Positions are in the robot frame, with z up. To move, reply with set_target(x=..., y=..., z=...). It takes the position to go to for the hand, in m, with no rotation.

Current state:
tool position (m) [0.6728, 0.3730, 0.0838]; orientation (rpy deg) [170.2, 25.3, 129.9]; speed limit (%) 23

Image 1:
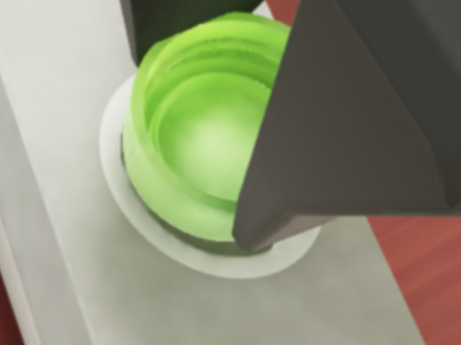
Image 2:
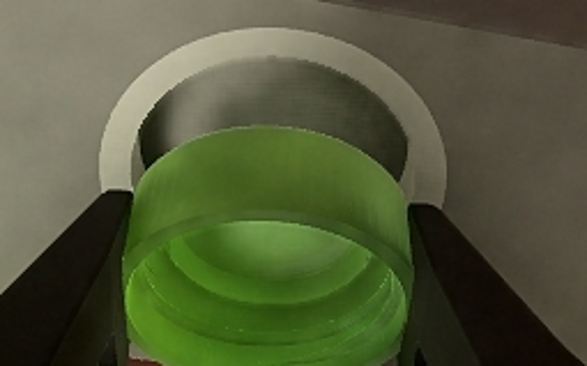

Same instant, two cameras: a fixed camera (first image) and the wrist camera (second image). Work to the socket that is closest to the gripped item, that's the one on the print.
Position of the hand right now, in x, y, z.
[0.6728, 0.3730, 0.0838]
